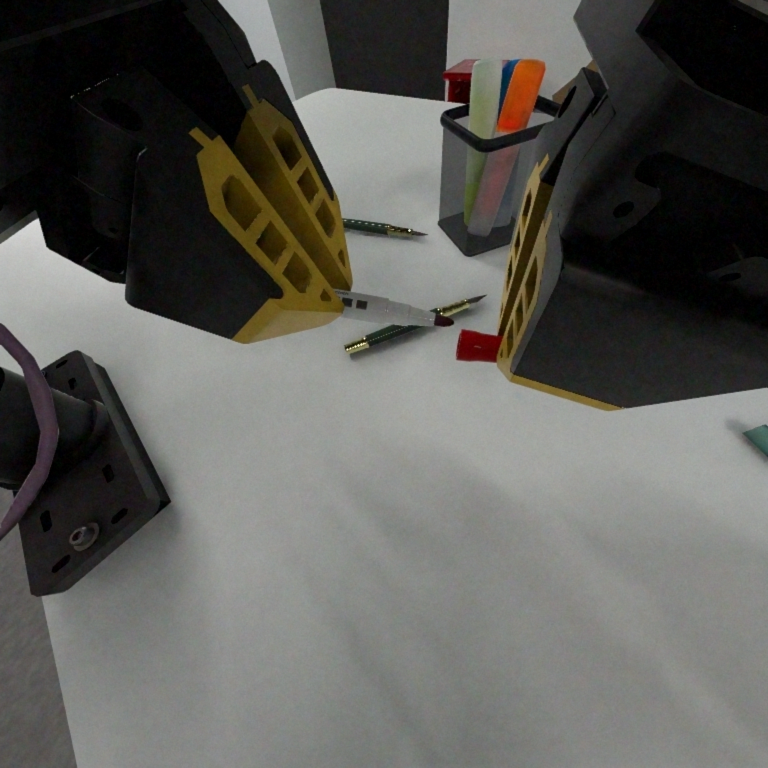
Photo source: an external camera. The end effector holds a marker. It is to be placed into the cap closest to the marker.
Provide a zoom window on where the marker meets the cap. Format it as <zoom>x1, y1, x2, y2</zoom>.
<zoom>380, 260, 500, 380</zoom>
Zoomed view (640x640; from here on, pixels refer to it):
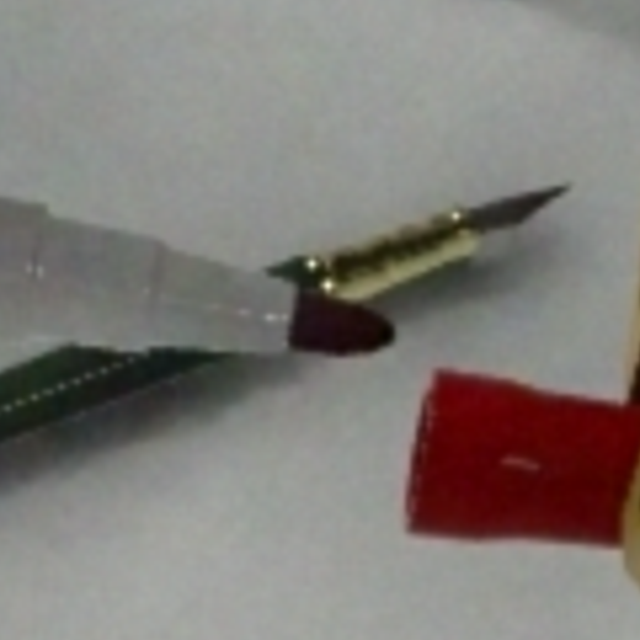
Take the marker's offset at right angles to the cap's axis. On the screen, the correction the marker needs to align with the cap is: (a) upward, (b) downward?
(b) downward
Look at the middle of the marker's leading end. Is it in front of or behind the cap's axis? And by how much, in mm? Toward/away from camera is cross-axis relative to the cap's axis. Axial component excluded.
Hard to tell from this view: probably between 22.0 mm in front and 2.0 mm behind. I'd look again from closer, or from another side.
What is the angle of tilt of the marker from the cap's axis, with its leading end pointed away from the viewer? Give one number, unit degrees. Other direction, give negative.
5
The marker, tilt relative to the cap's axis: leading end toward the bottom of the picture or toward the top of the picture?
Down
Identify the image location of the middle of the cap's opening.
[417, 452]
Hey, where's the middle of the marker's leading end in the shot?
[395, 337]
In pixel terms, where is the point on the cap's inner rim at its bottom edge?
[406, 515]
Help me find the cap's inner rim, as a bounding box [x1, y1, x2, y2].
[406, 388, 429, 514]
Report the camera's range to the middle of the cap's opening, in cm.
12.6 cm
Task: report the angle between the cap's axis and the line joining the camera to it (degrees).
86
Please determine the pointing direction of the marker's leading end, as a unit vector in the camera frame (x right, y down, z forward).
[0.98, 0.19, -0.07]
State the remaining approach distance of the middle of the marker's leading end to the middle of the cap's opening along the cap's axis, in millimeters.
3.5 mm
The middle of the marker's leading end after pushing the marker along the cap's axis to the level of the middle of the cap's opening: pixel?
[439, 342]
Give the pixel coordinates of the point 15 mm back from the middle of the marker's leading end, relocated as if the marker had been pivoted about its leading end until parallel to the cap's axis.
[208, 315]
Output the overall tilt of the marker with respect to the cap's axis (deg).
6
